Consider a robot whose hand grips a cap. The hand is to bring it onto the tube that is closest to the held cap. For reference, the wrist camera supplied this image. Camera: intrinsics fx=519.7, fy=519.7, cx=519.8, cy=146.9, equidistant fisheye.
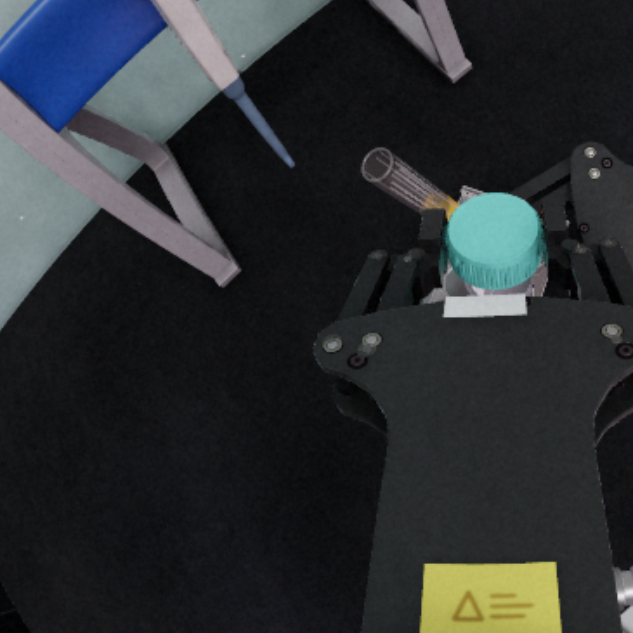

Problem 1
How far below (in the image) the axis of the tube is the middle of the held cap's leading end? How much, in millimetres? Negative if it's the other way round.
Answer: -5.4

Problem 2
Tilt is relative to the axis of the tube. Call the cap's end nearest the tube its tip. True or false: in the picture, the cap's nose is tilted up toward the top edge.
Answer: False

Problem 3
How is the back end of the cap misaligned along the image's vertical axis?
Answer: Tilted up

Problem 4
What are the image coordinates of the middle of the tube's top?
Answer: (498, 273)

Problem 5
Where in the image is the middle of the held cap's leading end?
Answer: (495, 250)

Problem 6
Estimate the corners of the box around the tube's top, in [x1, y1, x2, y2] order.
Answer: [463, 239, 534, 308]

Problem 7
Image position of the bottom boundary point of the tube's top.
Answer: (498, 309)

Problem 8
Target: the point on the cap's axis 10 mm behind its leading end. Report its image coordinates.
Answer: (493, 233)

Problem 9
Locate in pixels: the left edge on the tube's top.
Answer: (463, 273)

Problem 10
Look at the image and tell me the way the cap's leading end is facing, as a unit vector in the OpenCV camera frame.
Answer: [0.03, 0.73, 0.68]

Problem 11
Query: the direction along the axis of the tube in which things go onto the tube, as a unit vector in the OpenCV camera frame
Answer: [0.00, 0.39, 0.92]

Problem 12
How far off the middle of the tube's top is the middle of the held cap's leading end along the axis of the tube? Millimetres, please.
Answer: Hard to tell from nearly end-on: probably 5 to 27 mm. A side view would settle it.

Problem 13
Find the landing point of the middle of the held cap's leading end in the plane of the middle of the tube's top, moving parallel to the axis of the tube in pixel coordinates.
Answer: (498, 260)

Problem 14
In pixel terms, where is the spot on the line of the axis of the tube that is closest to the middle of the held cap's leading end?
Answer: (496, 264)

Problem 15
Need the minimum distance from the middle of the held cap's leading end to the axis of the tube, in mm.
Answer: 5.4 mm
